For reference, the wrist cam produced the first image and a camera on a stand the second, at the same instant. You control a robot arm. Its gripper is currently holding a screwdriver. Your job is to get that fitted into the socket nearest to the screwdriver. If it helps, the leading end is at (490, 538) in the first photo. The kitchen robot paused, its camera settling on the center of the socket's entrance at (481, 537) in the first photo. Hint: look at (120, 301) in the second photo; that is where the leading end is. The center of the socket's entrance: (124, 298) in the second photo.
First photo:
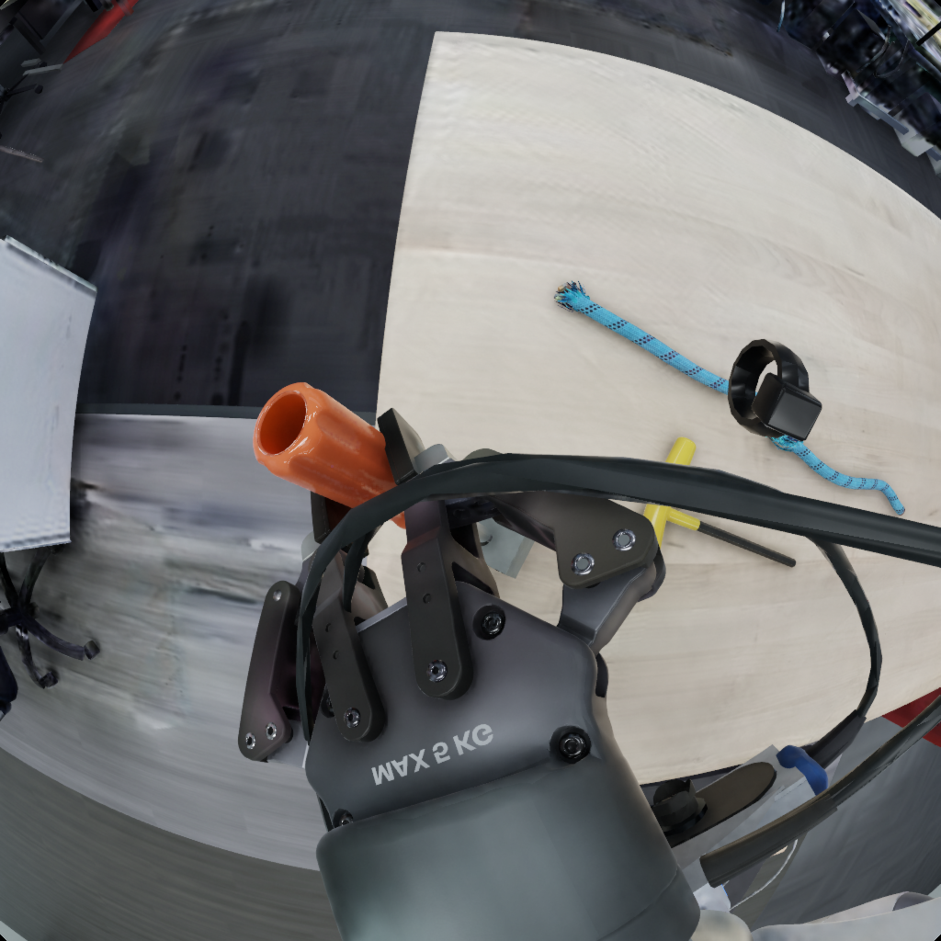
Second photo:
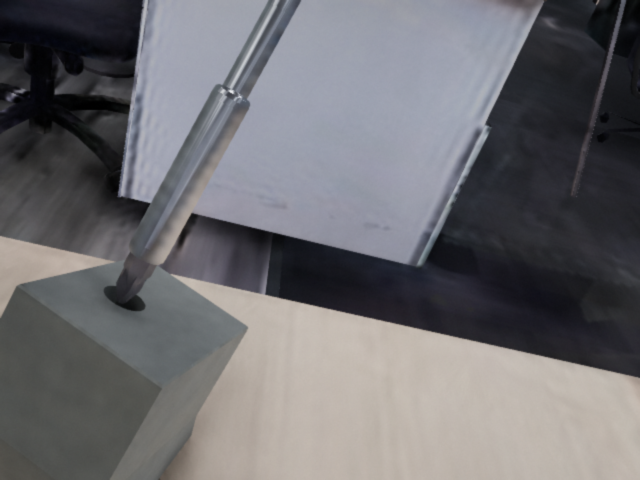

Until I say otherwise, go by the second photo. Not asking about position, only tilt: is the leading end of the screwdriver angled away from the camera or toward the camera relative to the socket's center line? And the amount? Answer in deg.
Toward, 5.3°
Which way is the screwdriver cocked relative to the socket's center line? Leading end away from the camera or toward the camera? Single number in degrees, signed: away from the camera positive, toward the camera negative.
-5.3
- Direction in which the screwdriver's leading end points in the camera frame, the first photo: [0.36, 0.30, 0.88]
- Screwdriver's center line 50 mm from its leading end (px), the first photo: (461, 523)
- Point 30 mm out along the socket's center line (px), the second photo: (176, 203)
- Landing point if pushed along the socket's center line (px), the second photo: (117, 305)
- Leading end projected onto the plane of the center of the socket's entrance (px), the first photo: (490, 538)
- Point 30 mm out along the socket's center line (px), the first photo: (469, 528)
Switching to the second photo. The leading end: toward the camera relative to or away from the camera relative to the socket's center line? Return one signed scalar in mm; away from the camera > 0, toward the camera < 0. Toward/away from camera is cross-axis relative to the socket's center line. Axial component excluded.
-6.0
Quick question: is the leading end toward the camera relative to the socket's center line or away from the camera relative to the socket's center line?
Toward
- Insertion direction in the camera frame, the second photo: [-0.51, 0.84, 0.19]
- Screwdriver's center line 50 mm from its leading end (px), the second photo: (212, 132)
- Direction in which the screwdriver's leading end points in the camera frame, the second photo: [-0.50, 0.86, 0.10]
